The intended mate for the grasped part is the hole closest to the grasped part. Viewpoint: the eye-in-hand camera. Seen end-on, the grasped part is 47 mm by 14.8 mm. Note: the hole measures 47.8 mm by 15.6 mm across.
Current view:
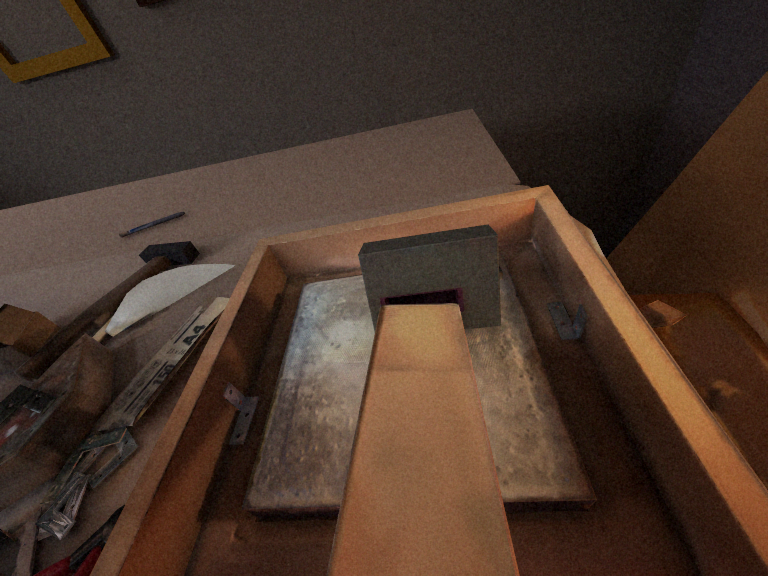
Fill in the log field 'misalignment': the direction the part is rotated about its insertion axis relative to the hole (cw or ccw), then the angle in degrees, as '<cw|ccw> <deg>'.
cw 6

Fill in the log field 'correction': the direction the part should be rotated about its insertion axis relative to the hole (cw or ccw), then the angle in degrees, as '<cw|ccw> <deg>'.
ccw 6

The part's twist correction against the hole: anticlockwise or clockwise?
The twist correction is anticlockwise.

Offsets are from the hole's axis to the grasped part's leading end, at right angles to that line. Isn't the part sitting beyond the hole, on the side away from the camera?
No

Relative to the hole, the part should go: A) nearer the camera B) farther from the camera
B

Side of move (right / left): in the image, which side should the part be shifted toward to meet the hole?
Right
